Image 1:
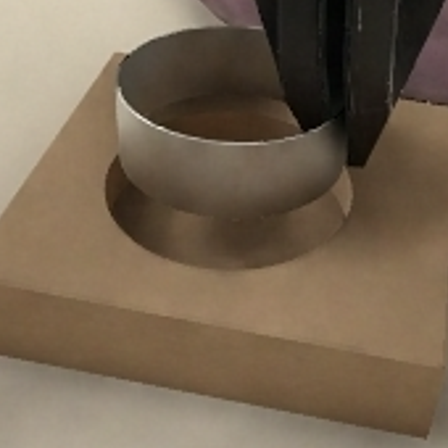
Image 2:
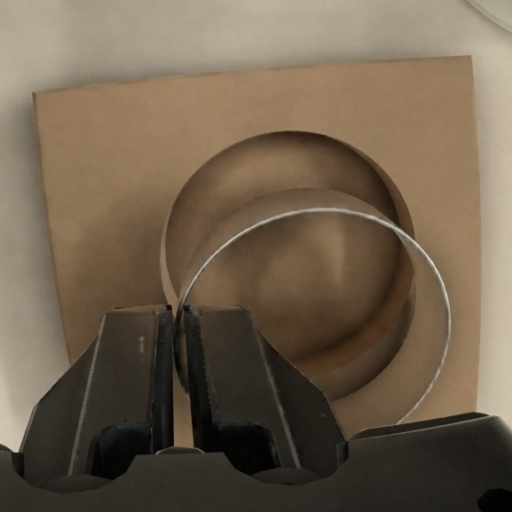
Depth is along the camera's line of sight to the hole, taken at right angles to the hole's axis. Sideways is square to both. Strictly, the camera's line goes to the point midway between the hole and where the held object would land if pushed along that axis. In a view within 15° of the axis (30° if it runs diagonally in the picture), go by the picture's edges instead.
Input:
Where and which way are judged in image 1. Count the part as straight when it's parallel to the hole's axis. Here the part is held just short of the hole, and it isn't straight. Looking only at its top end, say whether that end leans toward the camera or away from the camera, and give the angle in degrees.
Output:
Away from the camera, 3.4°

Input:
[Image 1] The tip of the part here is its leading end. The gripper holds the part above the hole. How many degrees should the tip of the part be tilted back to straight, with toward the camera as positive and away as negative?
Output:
-3.4°

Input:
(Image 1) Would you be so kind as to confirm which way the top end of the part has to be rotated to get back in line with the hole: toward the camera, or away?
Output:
Toward

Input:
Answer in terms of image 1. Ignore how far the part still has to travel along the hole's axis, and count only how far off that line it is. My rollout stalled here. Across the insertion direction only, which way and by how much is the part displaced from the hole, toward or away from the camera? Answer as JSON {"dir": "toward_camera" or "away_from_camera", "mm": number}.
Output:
{"dir": "away_from_camera", "mm": 9.1}

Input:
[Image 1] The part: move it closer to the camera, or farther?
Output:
Closer
